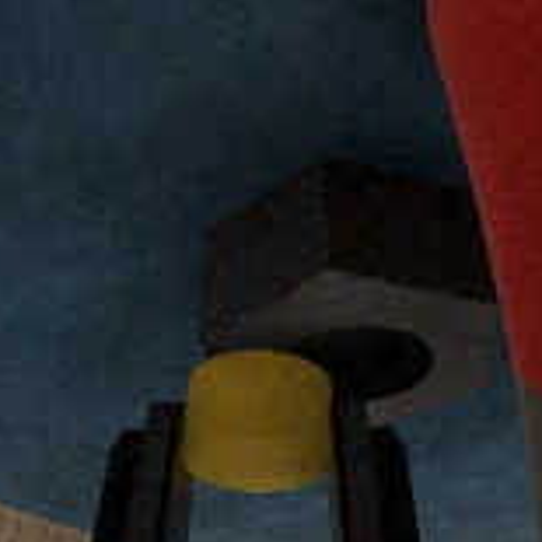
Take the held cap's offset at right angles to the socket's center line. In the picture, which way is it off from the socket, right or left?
left

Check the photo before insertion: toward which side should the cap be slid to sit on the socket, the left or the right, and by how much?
The right, 19.6 mm

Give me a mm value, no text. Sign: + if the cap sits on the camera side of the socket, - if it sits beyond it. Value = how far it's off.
-5.3

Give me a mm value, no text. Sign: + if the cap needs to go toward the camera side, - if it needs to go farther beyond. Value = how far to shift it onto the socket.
5.3
